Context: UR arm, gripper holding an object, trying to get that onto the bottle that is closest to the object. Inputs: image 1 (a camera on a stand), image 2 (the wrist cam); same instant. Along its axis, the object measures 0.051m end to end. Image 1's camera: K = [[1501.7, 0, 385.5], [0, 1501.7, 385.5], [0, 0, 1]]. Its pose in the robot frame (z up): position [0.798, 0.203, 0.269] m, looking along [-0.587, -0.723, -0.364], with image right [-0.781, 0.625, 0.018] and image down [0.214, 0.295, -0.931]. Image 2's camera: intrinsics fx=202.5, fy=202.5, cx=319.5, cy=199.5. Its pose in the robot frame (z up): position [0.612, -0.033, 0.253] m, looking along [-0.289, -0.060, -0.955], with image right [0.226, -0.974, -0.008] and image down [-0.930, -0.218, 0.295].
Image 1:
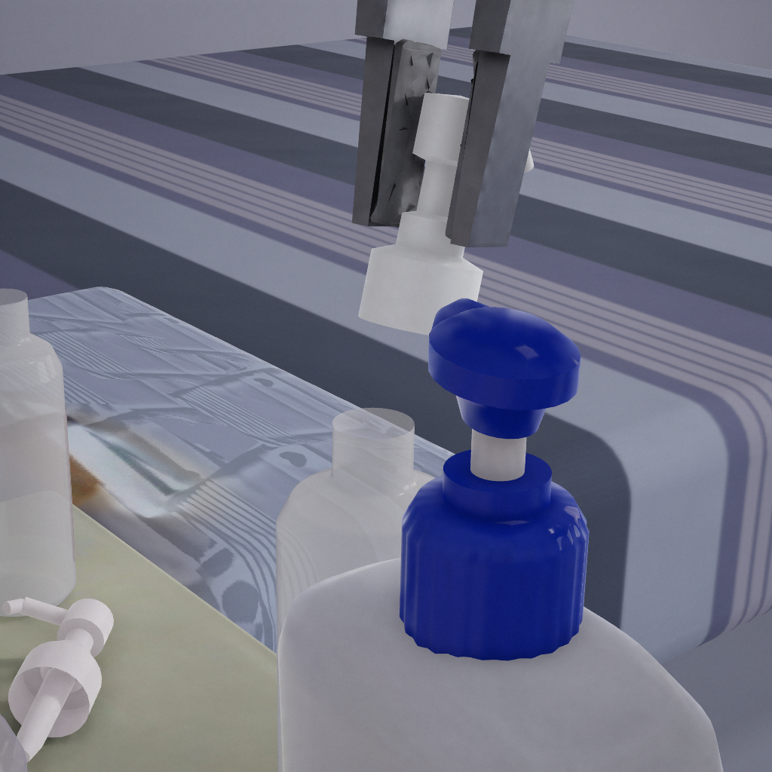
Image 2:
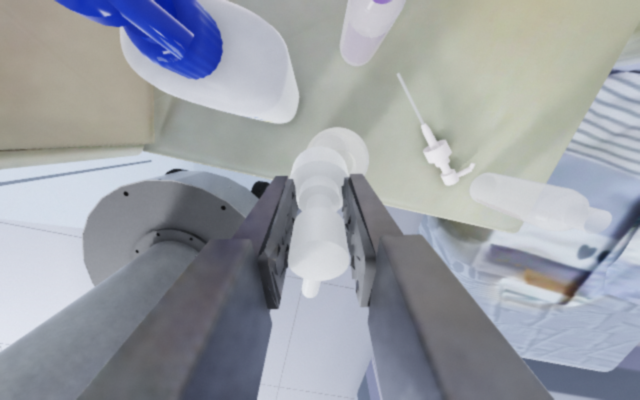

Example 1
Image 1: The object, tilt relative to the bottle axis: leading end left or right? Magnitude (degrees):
11.8° left
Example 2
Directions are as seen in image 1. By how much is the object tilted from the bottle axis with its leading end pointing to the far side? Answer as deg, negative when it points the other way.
-15.0
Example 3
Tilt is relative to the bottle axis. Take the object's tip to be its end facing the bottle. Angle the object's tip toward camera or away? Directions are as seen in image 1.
away
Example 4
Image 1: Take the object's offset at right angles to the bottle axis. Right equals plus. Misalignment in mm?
8.5 mm
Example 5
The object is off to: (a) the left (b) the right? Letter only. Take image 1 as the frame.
b
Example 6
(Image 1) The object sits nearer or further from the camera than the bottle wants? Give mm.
Nearer, 7.6 mm.
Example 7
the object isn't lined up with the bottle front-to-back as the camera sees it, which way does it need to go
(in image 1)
back, away from the camera
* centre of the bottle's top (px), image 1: (372, 476)
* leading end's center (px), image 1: (413, 329)
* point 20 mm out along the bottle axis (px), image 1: (373, 397)
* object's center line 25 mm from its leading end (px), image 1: (439, 217)
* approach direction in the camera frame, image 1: [-0.02, 0.93, 0.36]
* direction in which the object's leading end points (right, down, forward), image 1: [-0.22, 0.97, 0.11]
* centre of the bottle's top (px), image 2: (337, 163)
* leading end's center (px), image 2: (319, 172)
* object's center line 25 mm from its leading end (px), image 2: (318, 205)
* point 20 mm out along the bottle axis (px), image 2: (340, 168)
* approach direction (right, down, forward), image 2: [0.01, -0.29, 0.96]
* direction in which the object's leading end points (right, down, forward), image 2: [0.01, -0.59, 0.81]
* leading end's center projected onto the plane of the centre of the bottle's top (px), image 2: (320, 162)
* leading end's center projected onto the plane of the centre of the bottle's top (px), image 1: (408, 491)
